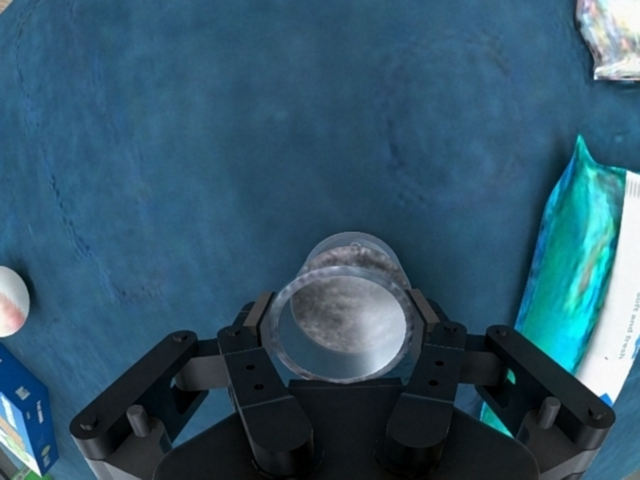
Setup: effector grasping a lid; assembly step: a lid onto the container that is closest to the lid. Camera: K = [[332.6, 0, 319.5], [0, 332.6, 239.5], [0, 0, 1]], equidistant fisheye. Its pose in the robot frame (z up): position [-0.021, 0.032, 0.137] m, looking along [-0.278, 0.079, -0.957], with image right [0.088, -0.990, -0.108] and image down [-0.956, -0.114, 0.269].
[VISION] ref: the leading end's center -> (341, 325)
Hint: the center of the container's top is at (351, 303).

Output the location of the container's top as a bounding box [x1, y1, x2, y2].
[290, 244, 412, 354]

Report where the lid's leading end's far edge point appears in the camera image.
(337, 377)

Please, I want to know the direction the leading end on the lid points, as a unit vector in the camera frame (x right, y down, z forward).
[0.04, -0.34, 0.94]

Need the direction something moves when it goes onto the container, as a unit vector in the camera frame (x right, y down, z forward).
[0.11, -0.27, 0.96]

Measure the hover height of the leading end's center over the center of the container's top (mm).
19

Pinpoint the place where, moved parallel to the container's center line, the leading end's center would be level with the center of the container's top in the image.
(343, 305)

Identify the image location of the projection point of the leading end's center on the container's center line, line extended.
(350, 324)

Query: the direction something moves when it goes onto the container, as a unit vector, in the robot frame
[0.00, 0.00, -1.00]

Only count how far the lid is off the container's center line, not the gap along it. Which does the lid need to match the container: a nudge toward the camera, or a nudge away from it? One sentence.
It needs a nudge toward the camera.

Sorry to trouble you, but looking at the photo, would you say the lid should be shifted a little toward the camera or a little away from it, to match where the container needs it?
toward

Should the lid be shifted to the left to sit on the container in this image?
No

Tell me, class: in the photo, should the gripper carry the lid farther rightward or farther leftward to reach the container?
It should carry it farther rightward.

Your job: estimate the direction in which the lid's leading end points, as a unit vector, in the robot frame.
[0.07, 0.07, -1.00]

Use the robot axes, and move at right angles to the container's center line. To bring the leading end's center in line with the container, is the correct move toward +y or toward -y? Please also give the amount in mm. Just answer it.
4 mm -y

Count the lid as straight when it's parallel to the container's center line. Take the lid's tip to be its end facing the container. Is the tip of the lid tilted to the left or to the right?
The tip is tilted to the left.

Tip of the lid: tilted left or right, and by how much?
Left by 4°

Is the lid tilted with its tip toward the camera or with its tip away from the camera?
It's tilted 4° with its tip toward the camera.

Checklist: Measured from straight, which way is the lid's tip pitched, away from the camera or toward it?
The tip is pitched 4° toward the camera.

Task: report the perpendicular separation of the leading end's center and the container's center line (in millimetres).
4
